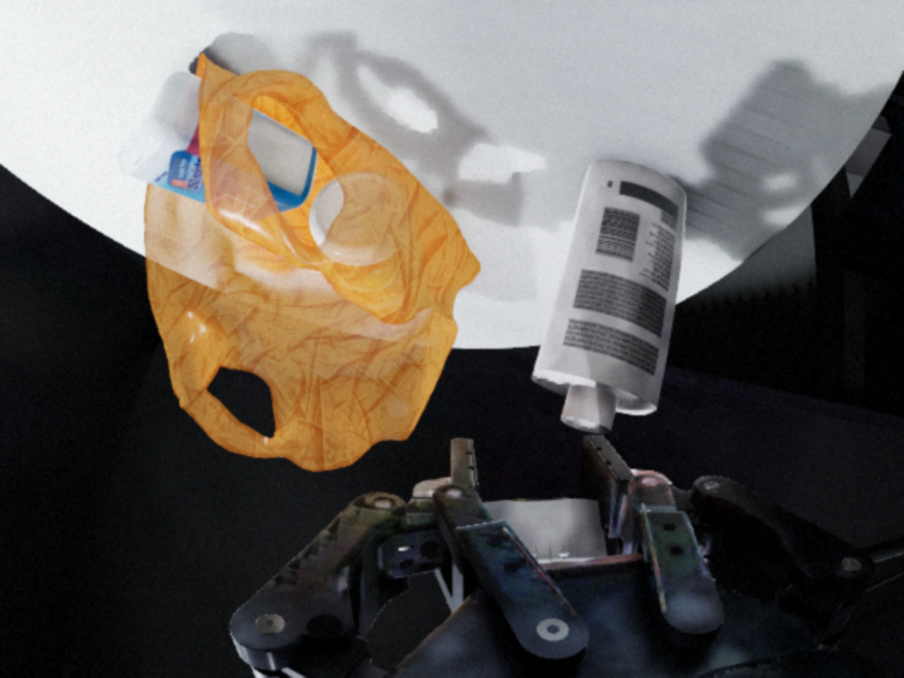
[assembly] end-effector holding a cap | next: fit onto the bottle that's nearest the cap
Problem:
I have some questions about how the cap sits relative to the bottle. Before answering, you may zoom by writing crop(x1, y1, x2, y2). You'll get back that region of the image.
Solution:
crop(440, 330, 650, 540)
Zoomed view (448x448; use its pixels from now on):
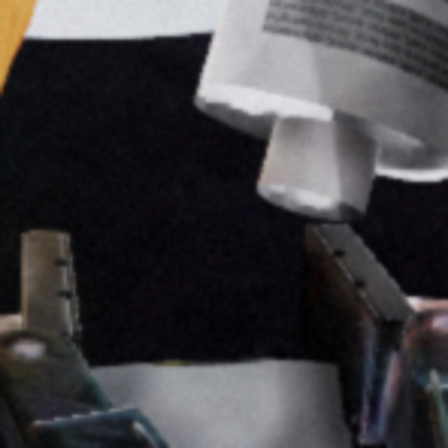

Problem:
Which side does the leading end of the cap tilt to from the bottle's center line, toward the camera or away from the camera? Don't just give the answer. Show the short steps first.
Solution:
If it were straight, the cap would be seen about 90° from end-on
It's seen about 75° from end-on
Its back end leans 90 - 75 = 15° toward the camera, so its leading end points away from the camera
So: Away

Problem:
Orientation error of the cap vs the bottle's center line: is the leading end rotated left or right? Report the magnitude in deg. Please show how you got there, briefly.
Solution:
Leading end at (198, 385)
10 mm back along its center line: (201, 445)
If it were straight, that would be at (178, 444)
The difference has a component of 22.3 px right
At about 6.32 px/mm, that's 22.3 / 6.32 = 3.5 mm
Its back end leans asin(3.5 / 10) = 20° that way, so its leading end points left
So: Left, 20°

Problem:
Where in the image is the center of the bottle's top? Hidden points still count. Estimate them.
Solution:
(310, 204)

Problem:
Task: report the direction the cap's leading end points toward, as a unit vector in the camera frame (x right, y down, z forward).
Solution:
[0.01, -0.80, 0.59]

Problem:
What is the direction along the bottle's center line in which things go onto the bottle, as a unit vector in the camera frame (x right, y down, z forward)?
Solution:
[0.32, -0.90, 0.30]

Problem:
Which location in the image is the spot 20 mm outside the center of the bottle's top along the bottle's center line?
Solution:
(275, 324)

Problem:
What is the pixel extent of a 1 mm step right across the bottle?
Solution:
6.1

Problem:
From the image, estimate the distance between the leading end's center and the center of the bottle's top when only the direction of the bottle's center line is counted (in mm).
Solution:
32.6 mm

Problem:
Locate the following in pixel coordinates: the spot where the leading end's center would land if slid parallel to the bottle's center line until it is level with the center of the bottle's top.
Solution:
(256, 194)

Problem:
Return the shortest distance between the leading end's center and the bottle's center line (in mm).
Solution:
9.5 mm
